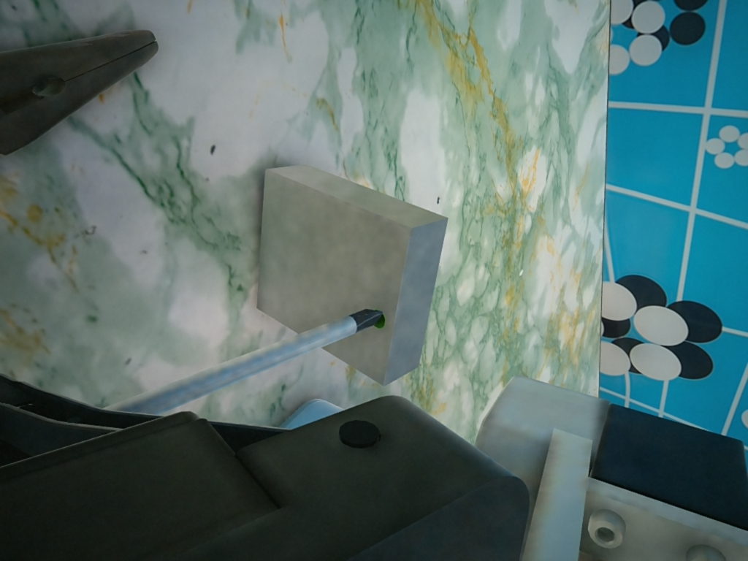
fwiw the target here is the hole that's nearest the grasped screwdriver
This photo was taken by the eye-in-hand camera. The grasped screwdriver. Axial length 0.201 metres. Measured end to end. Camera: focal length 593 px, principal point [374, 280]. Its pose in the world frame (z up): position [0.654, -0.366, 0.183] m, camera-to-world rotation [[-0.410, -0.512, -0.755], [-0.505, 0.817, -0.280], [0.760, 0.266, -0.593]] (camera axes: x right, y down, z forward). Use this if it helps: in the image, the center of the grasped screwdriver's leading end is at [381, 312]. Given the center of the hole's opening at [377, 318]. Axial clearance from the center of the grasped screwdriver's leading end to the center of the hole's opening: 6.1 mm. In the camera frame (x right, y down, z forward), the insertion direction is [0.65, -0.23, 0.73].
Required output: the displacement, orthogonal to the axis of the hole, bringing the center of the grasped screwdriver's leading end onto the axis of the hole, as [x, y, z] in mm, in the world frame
[-4.6, 4.4, -6.4]
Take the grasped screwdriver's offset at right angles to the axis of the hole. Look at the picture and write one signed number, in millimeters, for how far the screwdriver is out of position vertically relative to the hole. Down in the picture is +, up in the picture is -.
-1.5 mm
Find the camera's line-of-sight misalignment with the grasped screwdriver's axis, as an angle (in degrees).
45°
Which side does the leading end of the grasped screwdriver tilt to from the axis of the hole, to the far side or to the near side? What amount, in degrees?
near side, 1°
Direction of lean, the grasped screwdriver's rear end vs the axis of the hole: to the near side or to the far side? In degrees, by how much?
far side, 1°
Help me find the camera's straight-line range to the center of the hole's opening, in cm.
20.6 cm
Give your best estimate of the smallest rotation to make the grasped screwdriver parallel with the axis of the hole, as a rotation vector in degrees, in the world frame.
[1, -1, 0]
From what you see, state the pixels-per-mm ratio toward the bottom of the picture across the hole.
2.9
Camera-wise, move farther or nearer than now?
Farther
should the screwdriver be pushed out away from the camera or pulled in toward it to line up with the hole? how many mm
pushed out away from the camera, 8.9 mm
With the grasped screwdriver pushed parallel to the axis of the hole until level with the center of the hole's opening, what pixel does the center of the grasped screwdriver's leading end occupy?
[393, 307]
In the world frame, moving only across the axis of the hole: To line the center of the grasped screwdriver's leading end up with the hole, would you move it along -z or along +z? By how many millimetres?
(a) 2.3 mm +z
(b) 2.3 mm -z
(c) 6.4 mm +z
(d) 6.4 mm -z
d
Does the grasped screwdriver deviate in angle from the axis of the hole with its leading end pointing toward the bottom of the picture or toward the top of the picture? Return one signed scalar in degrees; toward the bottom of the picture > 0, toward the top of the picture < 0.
+1
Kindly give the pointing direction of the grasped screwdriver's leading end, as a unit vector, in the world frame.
[-0.70, -0.71, 0.02]
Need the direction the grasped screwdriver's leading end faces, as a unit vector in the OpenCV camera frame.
[0.66, -0.22, 0.71]
